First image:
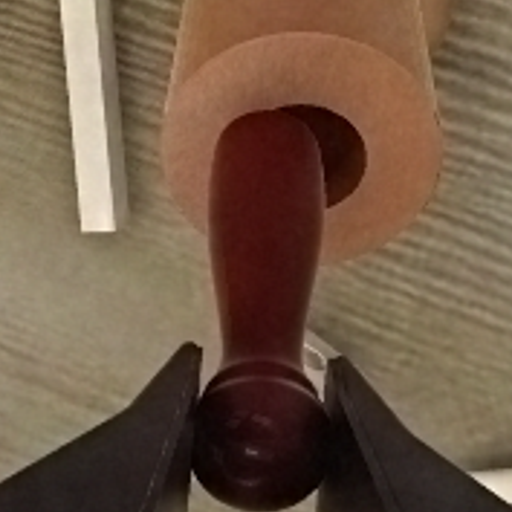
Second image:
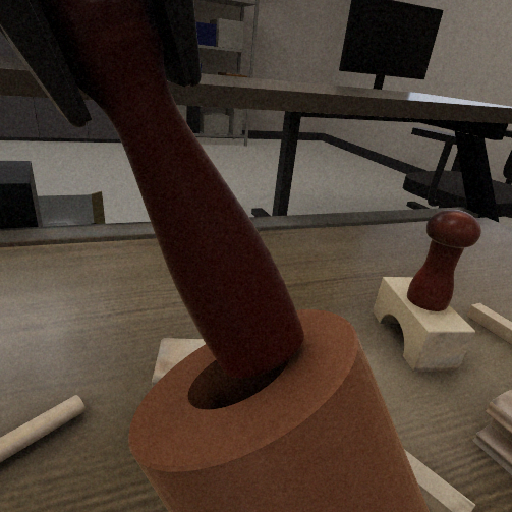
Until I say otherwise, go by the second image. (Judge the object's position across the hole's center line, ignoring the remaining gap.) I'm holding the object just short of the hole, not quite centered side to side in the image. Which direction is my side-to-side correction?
Leftward.
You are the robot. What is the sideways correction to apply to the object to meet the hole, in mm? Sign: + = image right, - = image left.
-6.3 mm
